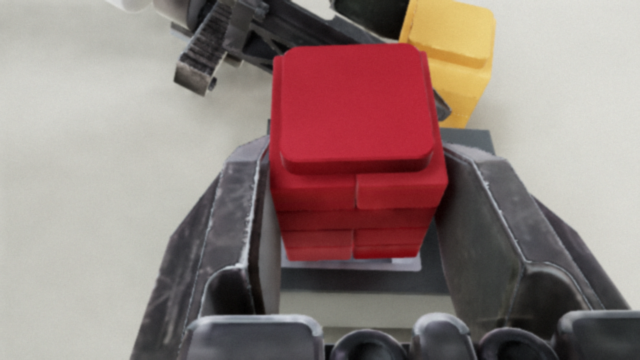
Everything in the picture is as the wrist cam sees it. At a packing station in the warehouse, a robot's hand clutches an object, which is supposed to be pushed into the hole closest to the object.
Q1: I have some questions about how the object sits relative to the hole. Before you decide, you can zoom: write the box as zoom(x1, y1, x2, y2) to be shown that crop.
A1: zoom(80, 0, 440, 360)
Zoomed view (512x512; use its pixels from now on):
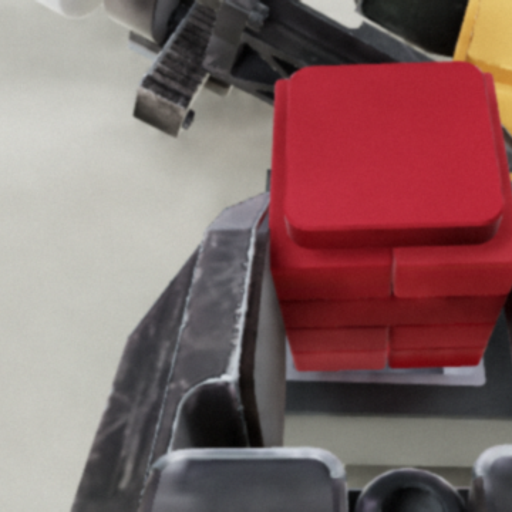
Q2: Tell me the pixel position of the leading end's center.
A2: [382, 288]
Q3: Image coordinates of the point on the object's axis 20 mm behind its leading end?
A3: [385, 232]
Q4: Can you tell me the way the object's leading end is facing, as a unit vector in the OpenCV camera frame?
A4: [0.03, 0.49, 0.87]
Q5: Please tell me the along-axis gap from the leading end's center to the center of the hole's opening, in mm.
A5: 6.0
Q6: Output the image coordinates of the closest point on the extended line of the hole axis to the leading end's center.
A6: [384, 277]
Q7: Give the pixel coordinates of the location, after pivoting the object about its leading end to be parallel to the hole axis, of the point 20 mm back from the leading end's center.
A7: [398, 225]
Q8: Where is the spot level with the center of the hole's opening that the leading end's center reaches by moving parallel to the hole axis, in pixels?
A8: [378, 303]
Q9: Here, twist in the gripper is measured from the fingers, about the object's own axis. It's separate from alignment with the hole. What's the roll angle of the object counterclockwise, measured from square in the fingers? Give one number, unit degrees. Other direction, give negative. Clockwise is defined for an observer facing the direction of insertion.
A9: +1
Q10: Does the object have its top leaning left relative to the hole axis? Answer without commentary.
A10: Yes
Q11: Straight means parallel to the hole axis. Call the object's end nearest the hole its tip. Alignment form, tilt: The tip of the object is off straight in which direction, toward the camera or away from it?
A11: The tip is off straight by 5° away from the camera.
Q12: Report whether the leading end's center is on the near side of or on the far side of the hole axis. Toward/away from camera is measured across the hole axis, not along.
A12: Near side
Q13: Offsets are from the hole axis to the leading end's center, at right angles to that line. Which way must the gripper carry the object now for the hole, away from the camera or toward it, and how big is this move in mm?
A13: Away from the camera, 2.4 mm.
